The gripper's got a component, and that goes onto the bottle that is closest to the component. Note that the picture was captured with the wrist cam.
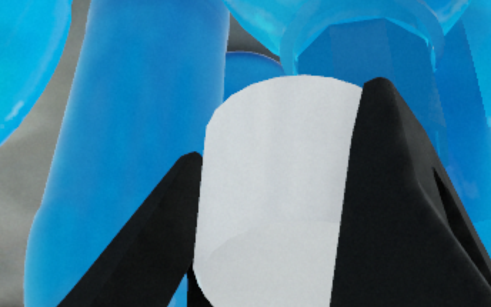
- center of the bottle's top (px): [376, 155]
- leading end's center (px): [301, 145]
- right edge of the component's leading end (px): [400, 138]
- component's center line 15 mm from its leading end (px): [304, 226]
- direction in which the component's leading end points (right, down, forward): [0.04, -0.62, 0.79]
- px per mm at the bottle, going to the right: 6.0
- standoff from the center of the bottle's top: 4.4 mm
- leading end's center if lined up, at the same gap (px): [379, 176]
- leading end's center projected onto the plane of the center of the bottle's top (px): [300, 123]
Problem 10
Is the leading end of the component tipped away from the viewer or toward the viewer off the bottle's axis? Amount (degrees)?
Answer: 2° away
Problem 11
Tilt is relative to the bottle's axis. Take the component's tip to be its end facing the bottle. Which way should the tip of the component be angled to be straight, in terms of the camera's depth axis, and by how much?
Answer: Toward the camera, 2°
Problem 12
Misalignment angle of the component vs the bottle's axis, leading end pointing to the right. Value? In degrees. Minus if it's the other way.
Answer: 1
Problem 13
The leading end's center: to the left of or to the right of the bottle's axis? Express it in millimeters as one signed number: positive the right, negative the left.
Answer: -11.8
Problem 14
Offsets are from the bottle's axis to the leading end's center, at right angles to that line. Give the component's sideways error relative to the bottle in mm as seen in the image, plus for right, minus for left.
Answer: -11.8 mm
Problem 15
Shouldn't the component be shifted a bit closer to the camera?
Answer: No
